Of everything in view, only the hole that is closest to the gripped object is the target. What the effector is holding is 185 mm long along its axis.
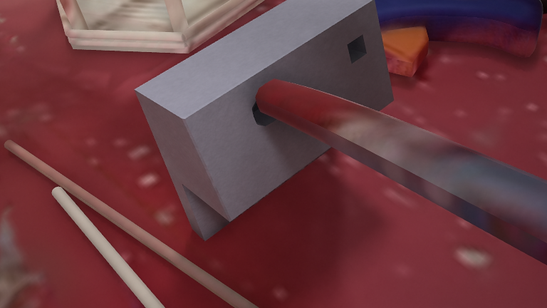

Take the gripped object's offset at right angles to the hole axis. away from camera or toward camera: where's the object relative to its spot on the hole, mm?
toward camera, 6 mm
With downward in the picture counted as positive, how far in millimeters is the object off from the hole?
-3 mm
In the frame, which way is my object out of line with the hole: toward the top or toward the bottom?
top
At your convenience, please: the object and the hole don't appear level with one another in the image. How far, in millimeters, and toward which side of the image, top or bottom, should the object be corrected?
Toward the bottom, 3 mm
